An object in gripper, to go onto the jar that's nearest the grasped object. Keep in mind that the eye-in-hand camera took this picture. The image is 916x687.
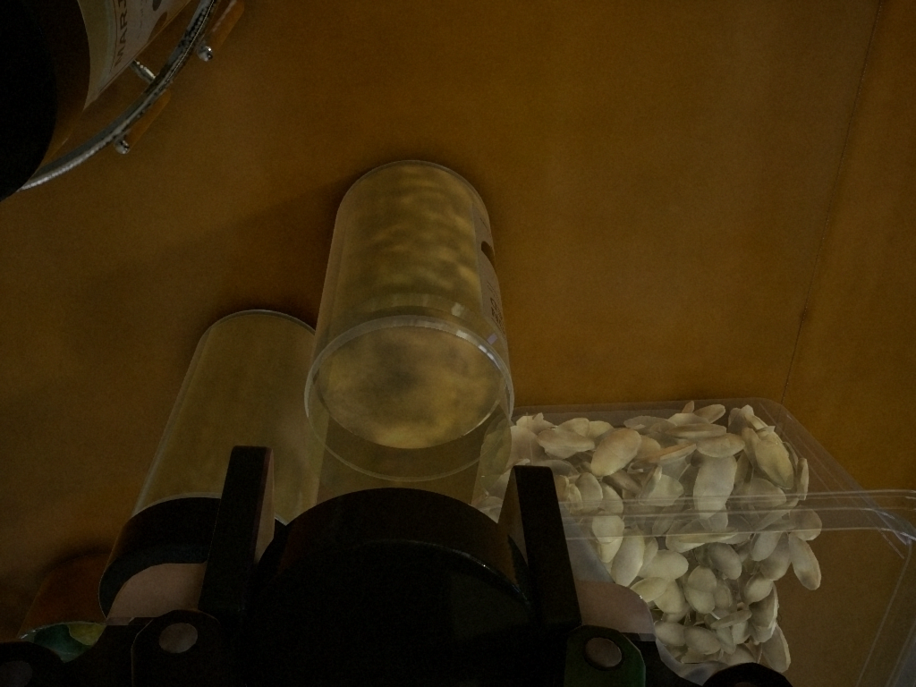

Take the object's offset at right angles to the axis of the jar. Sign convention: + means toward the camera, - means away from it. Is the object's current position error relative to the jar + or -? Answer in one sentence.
The error is -.
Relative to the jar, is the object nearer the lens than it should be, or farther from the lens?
Farther
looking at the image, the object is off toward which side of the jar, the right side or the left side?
the left side
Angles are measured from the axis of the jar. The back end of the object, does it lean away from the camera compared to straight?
No
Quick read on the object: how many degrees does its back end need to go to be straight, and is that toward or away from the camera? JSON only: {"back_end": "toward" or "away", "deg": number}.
{"back_end": "away", "deg": 10}
